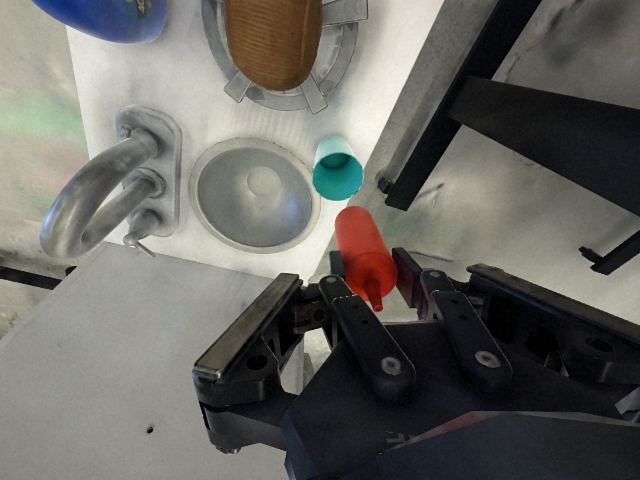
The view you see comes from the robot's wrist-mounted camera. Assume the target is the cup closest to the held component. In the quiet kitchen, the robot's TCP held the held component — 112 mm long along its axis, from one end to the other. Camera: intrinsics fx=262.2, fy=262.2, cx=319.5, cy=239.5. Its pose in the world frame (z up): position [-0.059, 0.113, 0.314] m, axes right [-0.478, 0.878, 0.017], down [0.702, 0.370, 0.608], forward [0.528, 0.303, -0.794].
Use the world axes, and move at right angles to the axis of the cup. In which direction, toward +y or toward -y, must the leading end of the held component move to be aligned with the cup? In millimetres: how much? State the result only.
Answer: -y, 25 mm
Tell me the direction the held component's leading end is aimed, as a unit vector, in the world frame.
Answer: [0.16, 0.11, -0.98]
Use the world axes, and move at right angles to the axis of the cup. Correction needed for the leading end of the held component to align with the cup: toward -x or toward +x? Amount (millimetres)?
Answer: -x, 18 mm
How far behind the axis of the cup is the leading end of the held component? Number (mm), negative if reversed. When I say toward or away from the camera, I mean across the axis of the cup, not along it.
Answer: 30
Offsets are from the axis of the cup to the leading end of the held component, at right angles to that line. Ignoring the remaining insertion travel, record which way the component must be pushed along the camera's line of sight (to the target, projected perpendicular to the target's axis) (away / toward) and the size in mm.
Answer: Toward, 30 mm
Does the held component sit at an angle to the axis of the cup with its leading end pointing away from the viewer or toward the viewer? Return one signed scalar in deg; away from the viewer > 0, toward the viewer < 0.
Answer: 10.9
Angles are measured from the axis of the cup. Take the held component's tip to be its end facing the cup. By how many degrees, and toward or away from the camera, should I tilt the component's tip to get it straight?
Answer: 10.9 degrees, toward the camera.
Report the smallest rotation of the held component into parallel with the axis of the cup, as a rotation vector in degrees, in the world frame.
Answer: [-6, 9, 0]
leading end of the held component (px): (353, 223)
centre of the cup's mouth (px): (337, 178)
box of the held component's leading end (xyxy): [334, 205, 372, 240]
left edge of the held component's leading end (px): (334, 227)
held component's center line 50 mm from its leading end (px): (361, 250)
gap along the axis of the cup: 34 mm
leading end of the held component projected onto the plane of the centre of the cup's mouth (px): (349, 204)
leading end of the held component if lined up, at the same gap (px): (340, 195)
